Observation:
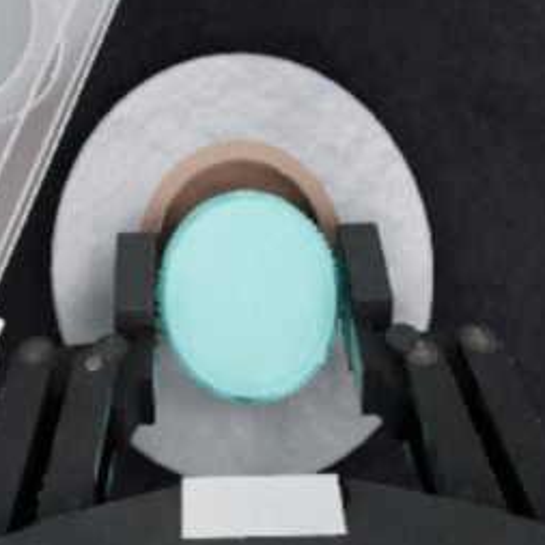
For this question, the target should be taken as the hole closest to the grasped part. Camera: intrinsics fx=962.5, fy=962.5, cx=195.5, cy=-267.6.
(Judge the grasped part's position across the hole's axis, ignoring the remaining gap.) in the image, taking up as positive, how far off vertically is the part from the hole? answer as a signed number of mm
-5.7 mm
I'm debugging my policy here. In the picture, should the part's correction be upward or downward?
Upward
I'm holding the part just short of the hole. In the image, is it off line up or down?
down
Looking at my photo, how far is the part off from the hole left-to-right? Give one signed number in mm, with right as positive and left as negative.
+0.9 mm
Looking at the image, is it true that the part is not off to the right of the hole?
No
